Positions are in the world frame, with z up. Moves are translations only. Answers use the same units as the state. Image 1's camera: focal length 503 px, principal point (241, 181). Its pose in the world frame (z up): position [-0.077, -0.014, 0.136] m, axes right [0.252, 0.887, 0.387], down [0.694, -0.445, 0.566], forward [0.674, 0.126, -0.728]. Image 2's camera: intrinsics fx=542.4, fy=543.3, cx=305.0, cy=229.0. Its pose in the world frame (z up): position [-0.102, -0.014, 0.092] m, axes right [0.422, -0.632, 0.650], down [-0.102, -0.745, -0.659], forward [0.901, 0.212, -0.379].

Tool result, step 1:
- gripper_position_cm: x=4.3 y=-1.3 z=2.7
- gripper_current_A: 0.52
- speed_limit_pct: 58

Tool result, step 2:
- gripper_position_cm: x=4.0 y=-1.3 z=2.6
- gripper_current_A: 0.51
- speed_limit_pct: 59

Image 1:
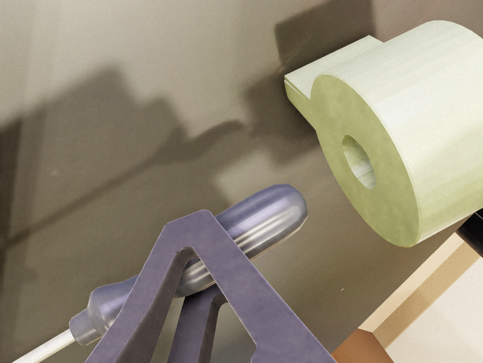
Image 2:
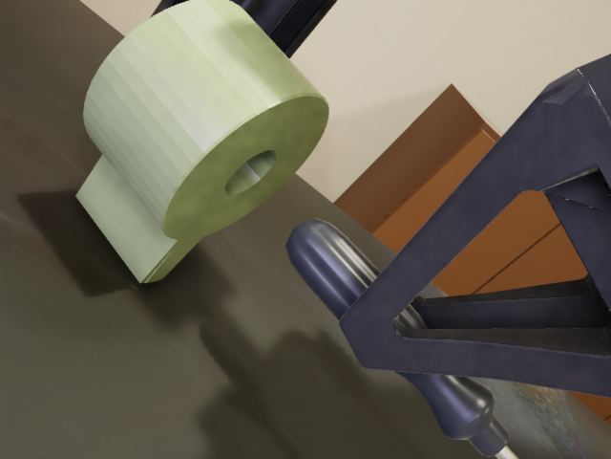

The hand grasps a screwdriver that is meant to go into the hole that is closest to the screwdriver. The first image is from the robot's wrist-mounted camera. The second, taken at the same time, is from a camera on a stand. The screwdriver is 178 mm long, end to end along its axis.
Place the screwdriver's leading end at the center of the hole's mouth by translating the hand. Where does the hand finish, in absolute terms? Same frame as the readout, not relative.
x=3.5 y=0.7 z=2.8

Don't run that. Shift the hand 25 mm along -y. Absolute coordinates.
x=4.0 y=-3.8 z=2.6
